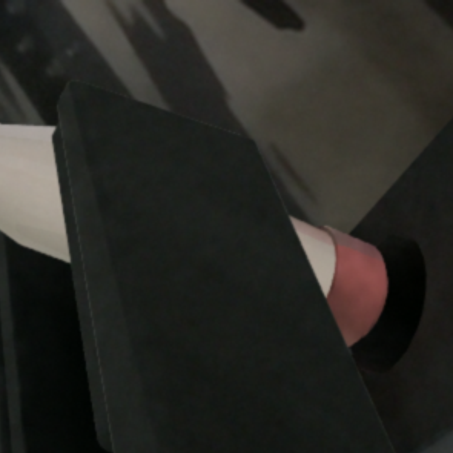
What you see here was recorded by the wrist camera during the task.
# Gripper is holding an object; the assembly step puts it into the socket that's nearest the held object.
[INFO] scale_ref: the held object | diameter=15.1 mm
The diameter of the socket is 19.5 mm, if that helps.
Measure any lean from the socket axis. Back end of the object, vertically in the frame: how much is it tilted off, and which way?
5°, up
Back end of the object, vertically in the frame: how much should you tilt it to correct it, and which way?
5°, down
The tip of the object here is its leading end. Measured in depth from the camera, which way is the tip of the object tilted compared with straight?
Away from the camera
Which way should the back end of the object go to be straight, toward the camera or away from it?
Away from the camera, by 5°.
